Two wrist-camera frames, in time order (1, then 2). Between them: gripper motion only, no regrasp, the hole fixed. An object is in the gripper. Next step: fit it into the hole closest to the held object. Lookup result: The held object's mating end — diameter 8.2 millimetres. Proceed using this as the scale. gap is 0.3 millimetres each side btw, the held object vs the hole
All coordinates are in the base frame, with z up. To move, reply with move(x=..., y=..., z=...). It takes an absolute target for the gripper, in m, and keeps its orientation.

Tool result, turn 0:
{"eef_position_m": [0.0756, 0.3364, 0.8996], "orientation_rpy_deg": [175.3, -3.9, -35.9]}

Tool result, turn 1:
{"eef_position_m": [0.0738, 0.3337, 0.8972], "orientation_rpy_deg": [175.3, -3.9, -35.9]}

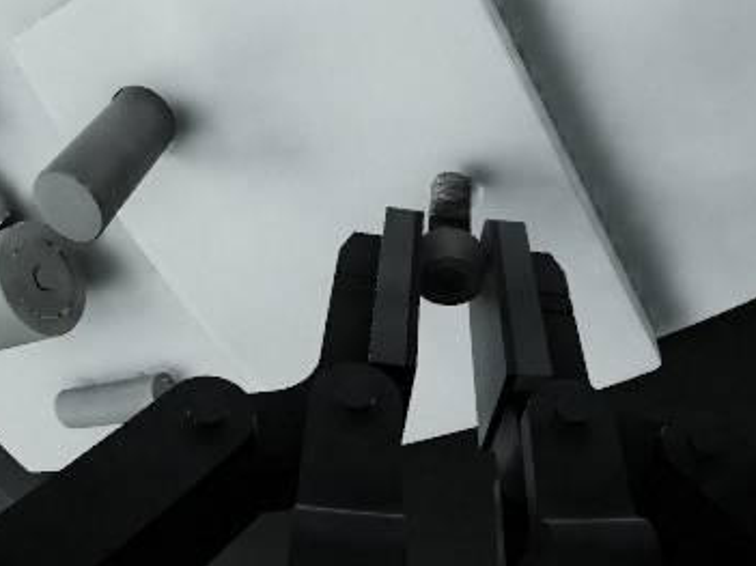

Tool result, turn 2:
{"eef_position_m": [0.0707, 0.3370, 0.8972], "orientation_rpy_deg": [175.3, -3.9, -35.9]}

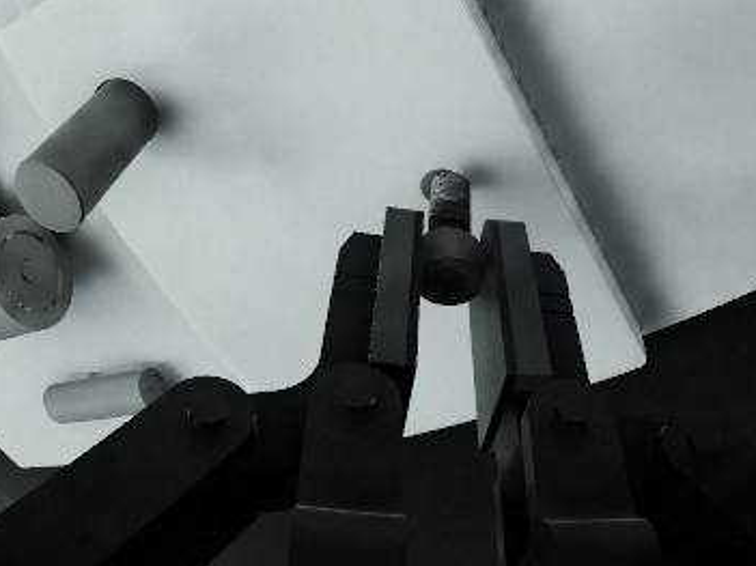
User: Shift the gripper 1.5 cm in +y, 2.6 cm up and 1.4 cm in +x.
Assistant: move(x=0.0847, y=0.3520, z=0.9232)
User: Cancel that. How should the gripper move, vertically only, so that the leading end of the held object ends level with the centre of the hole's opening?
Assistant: move(x=0.0707, y=0.3370, z=0.8926)
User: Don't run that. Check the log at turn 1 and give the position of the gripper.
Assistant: [0.0738, 0.3337, 0.8972]
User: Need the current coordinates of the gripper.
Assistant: [0.0707, 0.3370, 0.8972]
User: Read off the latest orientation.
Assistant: [175.3, -3.9, -35.9]
